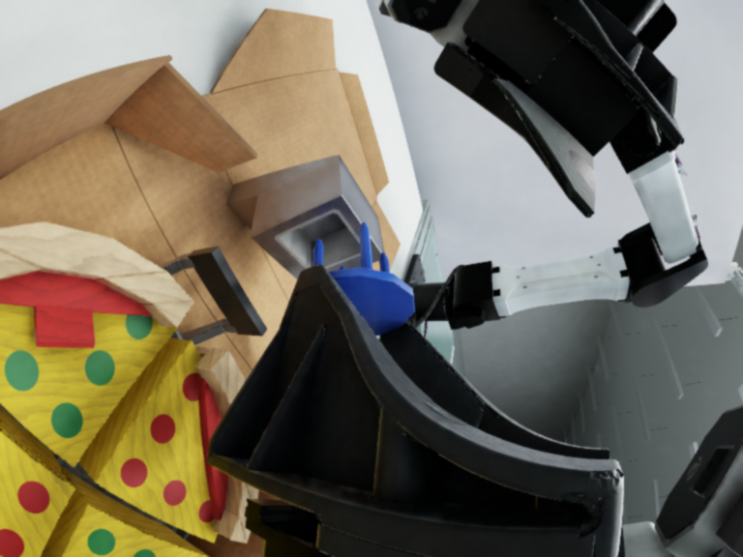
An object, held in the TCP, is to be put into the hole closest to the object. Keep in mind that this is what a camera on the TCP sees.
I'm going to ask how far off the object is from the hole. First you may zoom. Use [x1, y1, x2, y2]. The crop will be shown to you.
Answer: [240, 130, 470, 360]
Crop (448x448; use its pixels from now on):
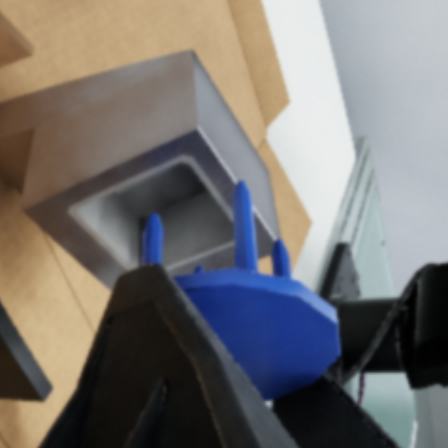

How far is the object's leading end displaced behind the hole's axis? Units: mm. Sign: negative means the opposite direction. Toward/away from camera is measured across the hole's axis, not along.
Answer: -2.3

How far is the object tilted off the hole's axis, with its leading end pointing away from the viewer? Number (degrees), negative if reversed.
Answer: 0

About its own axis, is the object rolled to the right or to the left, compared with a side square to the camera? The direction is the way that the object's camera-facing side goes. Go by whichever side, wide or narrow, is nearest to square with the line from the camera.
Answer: Left

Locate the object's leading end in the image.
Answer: (218, 228)

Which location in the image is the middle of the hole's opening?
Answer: (161, 223)

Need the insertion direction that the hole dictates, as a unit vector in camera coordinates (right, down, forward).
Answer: [-0.11, -0.81, 0.58]

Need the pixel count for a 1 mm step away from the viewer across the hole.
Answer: 2.5

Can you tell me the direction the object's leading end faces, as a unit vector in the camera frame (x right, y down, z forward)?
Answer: [-0.06, -0.81, 0.59]

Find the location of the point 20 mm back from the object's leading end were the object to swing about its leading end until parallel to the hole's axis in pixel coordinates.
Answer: (224, 290)

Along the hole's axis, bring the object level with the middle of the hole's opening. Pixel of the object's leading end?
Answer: (216, 214)

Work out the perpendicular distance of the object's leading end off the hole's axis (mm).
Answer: 15.0
